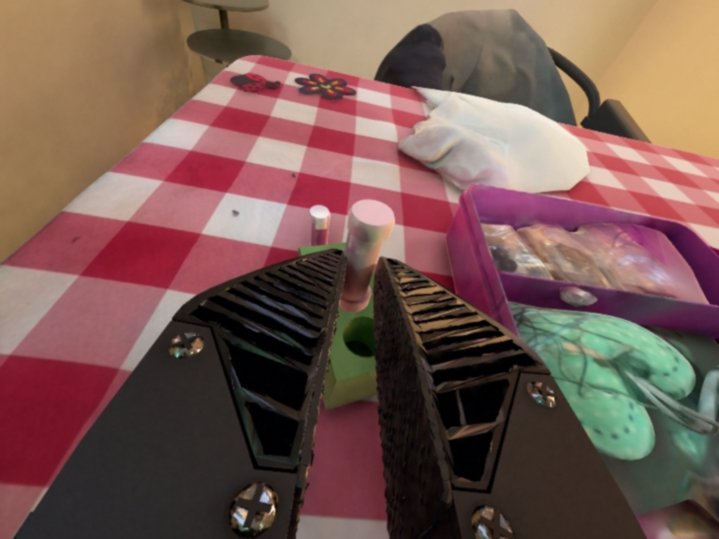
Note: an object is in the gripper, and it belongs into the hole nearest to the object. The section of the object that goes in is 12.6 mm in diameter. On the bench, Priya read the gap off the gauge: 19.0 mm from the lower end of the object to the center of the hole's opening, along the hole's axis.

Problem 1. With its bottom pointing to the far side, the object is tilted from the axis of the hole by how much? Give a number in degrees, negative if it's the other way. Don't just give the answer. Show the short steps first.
If it were straight, the object would be seen about 34° from end-on
It's seen about 37° from end-on
Its back end leans 37 - 34 = 3° to the far side, so its bottom points to the near side
=> -3
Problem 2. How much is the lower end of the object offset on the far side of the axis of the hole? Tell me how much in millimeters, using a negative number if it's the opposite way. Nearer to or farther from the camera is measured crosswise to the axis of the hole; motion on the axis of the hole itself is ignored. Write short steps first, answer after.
Bottom at (351, 299), hole at (364, 335)
Gap along the axis ≈ 19.0 mm
Pushed straight in, it lands at (344, 324)
Its miss has a component of 3.6 px to the far side
Scale that way ≈ 2.18 px/mm
Offset = 3.6 / 2.18 = 1.7 mm
=> 1.7
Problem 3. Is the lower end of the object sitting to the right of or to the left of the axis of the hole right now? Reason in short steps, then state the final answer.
Bottom at (351, 299), hole at (364, 335)
Gap along the axis ≈ 19.0 mm
Pushed straight in, it lands at (344, 324)
Its miss has a component of 23.2 px left
Scale that way ≈ 2.44 px/mm
Offset = 23.2 / 2.44 = 9.5 mm
=> left
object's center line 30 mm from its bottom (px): (367, 238)
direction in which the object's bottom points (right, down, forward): [-0.17, 0.67, 0.73]
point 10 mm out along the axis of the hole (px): (369, 324)
